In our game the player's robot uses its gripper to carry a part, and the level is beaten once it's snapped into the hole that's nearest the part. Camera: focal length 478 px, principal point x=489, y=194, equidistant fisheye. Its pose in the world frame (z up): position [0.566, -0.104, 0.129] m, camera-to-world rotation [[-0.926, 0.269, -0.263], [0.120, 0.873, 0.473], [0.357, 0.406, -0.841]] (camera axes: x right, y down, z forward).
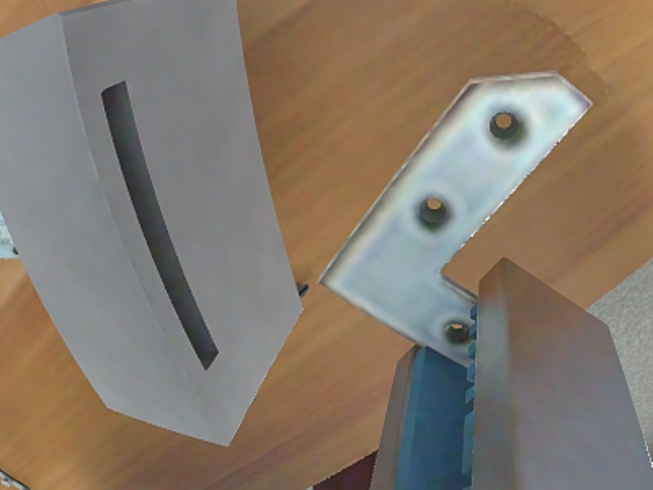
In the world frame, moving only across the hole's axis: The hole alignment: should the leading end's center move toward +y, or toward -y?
-y
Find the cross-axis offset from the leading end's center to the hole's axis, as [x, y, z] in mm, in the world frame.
[0.8, -7.3, 3.2]
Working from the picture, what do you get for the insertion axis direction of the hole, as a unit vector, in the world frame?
[0.90, -0.08, -0.42]
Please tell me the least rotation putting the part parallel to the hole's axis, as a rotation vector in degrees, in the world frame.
[-2, 3, -4]
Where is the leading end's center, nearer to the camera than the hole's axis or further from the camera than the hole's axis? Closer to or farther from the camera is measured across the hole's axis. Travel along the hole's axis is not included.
Further
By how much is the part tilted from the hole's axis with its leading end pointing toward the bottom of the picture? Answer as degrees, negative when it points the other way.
+5
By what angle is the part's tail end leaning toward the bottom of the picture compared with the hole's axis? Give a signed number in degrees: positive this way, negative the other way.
-5
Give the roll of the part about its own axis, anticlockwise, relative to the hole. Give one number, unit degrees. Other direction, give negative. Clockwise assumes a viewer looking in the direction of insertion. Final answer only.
-1
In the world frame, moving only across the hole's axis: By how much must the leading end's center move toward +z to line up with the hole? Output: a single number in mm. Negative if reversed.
+3.2
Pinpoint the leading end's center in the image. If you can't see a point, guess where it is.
x=318, y=279
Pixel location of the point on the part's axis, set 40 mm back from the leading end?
x=585, y=261
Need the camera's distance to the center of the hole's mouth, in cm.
8.4 cm
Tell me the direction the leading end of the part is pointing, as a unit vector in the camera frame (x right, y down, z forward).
[-0.99, 0.09, 0.07]
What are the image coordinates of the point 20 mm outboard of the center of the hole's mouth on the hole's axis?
x=257, y=250
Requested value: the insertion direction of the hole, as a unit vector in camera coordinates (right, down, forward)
[-1.00, 0.00, 0.08]
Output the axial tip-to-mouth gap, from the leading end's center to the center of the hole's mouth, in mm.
26.9 mm
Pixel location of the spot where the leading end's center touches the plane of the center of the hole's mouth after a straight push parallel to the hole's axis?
x=185, y=268
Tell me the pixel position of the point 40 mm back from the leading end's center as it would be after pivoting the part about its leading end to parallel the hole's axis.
x=586, y=286
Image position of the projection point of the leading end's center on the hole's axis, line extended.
x=298, y=252
